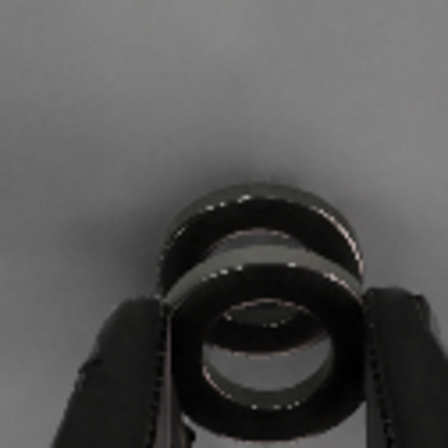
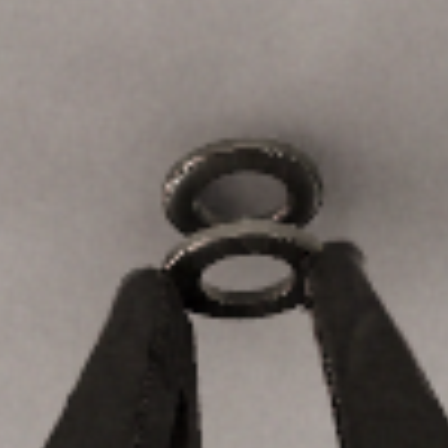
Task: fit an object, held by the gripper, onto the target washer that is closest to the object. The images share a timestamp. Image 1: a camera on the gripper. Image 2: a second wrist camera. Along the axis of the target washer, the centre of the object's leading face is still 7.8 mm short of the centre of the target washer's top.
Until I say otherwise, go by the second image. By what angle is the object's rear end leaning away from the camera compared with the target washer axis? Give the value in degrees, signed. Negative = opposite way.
+3
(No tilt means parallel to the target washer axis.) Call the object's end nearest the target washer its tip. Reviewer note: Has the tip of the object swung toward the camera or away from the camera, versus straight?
The tip has swung 3° toward the camera.
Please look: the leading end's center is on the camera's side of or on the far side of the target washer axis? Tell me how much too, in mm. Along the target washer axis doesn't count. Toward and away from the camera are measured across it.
2.1 mm to the far side
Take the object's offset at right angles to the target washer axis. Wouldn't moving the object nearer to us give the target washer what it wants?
Yes
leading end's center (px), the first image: (267, 338)
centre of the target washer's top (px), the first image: (259, 281)
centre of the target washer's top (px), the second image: (243, 203)
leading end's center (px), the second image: (245, 267)
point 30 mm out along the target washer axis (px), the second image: (266, 436)
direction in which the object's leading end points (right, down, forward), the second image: [-0.09, -0.83, 0.56]
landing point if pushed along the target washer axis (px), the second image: (240, 214)
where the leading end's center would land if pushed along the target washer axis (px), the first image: (266, 264)
